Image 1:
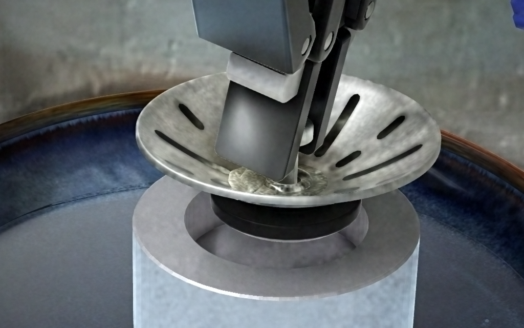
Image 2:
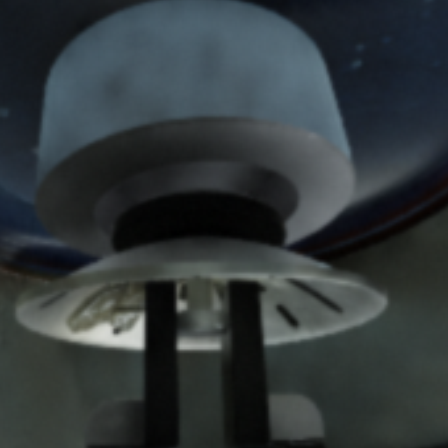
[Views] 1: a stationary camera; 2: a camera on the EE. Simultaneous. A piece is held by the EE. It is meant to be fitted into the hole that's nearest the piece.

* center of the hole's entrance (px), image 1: (276, 219)
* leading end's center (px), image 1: (285, 213)
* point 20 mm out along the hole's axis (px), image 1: (278, 156)
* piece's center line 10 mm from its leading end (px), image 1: (286, 181)
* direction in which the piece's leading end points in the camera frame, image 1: [-0.03, 0.90, 0.44]
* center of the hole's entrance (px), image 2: (197, 214)
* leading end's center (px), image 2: (198, 219)
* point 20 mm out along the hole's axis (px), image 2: (204, 291)
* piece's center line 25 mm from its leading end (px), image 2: (201, 321)
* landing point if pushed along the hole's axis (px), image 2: (197, 210)
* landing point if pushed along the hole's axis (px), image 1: (284, 220)
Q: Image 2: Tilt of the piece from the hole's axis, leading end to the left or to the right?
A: right
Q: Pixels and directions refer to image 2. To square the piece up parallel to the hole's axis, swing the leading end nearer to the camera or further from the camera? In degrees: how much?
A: further, 1°
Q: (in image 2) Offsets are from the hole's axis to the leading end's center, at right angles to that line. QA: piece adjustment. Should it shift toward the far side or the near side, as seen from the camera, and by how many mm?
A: Far side, 2.5 mm
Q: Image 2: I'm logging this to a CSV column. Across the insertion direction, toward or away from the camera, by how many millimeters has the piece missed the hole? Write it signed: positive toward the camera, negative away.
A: 2.5
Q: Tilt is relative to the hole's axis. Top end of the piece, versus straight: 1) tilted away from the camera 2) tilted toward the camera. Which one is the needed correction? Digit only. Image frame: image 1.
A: 2
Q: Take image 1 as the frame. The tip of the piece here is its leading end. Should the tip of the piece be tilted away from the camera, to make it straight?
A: Yes
